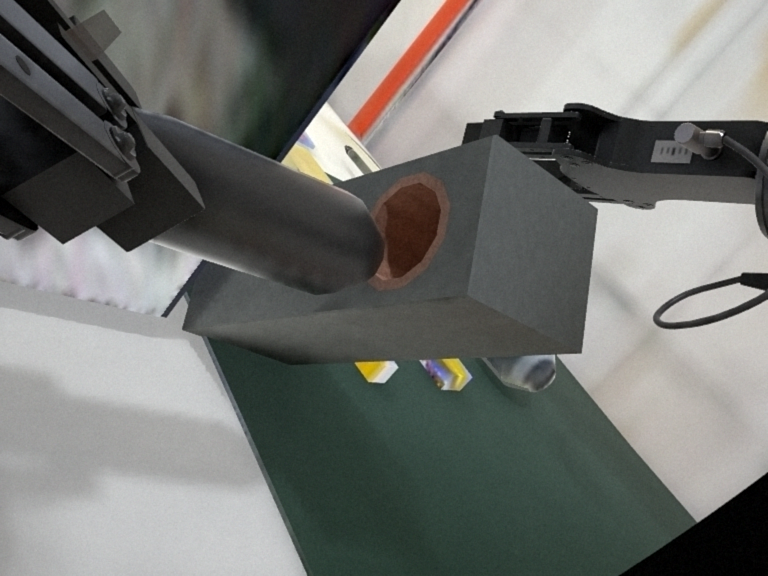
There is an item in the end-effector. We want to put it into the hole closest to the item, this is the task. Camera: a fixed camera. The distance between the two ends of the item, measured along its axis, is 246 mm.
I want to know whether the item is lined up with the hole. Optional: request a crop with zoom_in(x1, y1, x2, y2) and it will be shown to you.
zoom_in(160, 90, 510, 440)
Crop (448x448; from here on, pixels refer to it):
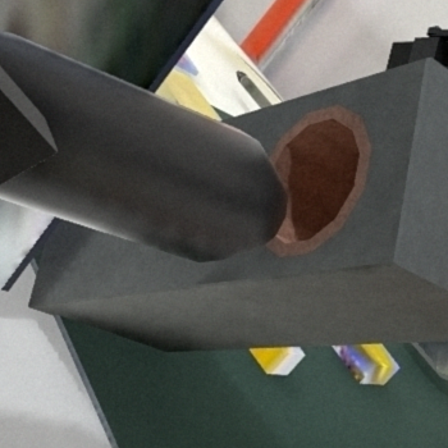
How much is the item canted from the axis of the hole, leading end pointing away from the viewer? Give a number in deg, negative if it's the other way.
5
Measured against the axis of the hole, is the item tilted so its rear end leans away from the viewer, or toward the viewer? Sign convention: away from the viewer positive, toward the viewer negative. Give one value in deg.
-5
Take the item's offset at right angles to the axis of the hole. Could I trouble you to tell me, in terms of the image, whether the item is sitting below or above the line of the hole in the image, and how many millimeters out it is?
Below, 9.0 mm
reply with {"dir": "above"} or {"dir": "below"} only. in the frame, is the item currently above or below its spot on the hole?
{"dir": "below"}
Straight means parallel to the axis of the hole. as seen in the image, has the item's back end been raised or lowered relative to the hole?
it's been lowered.
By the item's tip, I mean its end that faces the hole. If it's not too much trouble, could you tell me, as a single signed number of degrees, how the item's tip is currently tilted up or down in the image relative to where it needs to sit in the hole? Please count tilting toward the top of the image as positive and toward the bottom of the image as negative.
+5°
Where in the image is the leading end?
(260, 211)
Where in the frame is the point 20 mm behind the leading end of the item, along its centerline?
(173, 179)
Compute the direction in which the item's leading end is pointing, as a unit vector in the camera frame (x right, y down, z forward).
[0.70, 0.24, 0.67]
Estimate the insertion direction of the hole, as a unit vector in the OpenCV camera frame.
[0.71, 0.33, 0.62]
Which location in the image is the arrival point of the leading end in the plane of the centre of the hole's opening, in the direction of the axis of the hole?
(287, 224)
